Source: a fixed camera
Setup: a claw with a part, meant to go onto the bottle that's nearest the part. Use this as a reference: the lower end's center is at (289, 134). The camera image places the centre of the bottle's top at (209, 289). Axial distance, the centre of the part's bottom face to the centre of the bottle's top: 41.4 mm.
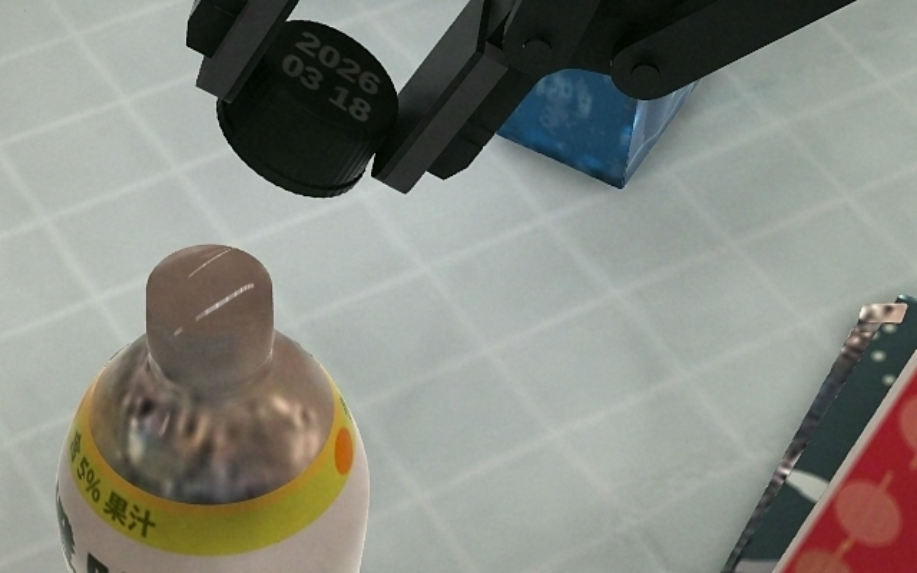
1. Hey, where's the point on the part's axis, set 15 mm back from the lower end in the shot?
(328, 81)
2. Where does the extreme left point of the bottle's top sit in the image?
(144, 290)
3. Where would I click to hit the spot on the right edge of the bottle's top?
(273, 288)
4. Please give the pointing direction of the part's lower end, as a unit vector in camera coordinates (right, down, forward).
[-0.51, 0.61, 0.61]
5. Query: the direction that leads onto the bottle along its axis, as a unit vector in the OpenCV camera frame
[-0.05, 0.68, 0.73]
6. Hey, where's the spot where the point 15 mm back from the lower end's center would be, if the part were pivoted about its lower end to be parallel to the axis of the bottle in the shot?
(289, 73)
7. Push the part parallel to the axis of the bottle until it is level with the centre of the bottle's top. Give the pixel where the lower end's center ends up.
(289, 288)
